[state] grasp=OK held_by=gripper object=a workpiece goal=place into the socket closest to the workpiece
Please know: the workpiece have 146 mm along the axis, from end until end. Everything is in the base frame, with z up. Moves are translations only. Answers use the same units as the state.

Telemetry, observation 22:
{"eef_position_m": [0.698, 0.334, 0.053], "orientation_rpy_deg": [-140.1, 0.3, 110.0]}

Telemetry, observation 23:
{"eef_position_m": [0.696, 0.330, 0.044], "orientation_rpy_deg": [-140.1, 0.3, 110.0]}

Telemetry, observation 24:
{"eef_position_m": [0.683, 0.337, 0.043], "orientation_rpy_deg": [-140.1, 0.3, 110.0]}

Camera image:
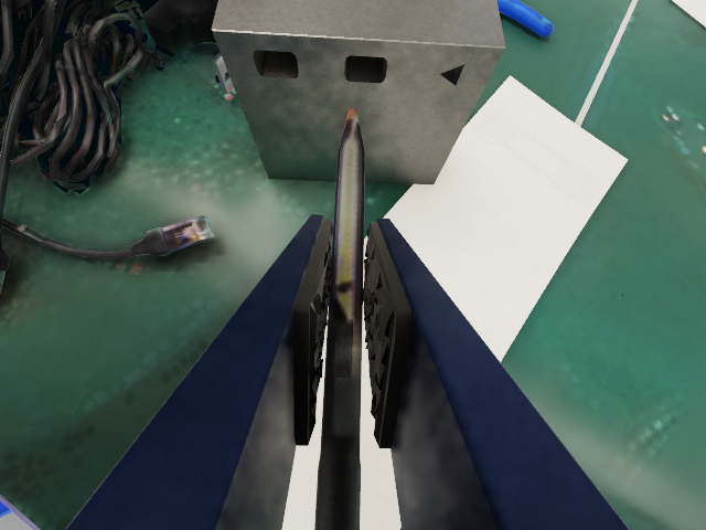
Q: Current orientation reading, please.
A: [-140.1, 0.3, 110.0]
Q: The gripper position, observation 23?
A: [0.696, 0.330, 0.044]
